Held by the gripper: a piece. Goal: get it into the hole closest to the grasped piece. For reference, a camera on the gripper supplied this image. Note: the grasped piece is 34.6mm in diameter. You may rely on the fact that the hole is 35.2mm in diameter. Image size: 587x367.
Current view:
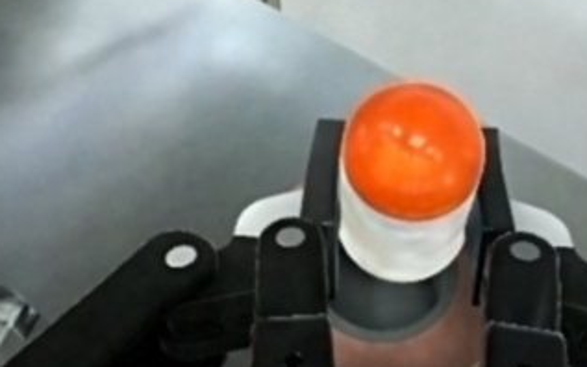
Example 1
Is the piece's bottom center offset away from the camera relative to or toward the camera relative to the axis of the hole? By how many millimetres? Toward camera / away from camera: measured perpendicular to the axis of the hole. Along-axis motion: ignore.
away, 9.6 mm

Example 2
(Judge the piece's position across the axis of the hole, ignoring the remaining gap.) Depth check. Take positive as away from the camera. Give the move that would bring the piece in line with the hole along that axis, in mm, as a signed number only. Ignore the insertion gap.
-9.6

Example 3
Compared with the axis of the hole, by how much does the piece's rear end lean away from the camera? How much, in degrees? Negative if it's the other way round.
-13

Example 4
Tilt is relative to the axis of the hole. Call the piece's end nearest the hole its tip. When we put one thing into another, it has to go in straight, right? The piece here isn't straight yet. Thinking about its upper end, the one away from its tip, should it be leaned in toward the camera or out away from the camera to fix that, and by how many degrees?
Out away from the camera, 13 degrees.

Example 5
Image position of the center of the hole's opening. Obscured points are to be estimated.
[381, 265]

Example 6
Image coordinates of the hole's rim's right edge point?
[446, 275]

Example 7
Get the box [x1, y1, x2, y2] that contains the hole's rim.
[315, 207, 446, 330]

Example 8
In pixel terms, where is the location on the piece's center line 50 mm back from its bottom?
[414, 145]

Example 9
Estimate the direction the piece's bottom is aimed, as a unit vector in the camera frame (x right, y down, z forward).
[-0.05, 0.45, 0.89]

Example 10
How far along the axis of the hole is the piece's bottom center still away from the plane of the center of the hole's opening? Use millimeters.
9.8 mm

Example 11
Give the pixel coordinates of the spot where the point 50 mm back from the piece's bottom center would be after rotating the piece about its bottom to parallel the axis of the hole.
[421, 99]

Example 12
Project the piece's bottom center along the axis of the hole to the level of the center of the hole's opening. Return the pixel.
[399, 235]
